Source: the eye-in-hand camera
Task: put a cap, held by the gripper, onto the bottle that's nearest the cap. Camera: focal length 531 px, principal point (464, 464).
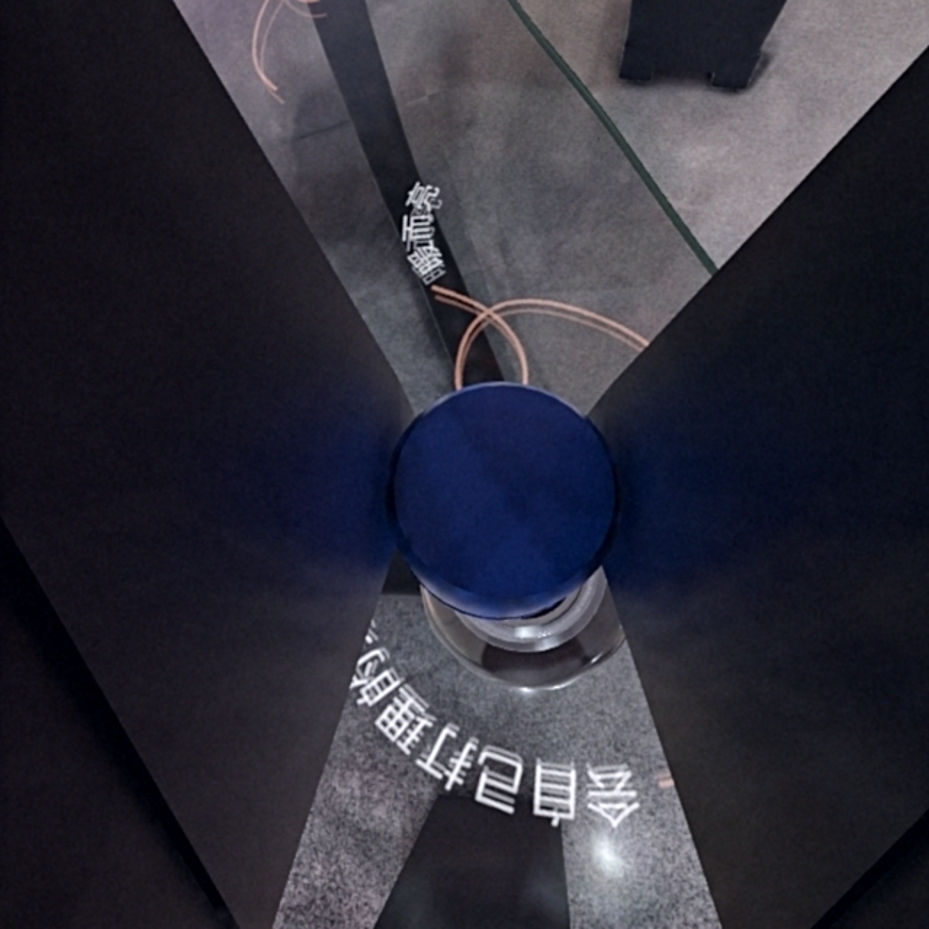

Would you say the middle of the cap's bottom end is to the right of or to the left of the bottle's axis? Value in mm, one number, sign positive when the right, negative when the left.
-3
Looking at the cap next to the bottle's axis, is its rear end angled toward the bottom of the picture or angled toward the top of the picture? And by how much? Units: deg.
5° up
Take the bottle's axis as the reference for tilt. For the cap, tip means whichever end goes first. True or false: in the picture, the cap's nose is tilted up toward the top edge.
False
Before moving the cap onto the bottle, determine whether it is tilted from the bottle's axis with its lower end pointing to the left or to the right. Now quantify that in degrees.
7° left
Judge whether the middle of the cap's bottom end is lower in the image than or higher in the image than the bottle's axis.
higher
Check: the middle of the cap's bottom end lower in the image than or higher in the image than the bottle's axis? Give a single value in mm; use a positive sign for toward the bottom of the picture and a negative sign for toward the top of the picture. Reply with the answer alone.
-6
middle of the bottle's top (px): (519, 560)
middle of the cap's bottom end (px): (496, 518)
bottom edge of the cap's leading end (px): (498, 621)
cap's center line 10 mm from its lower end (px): (500, 503)
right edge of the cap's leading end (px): (595, 518)
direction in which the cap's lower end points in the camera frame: [0.01, 0.31, 0.95]
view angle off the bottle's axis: 3°
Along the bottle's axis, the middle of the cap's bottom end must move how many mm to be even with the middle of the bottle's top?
Hard to tell from nearly end-on: probably 6 to 17 mm. A look from the side would help.
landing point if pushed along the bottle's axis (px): (500, 524)
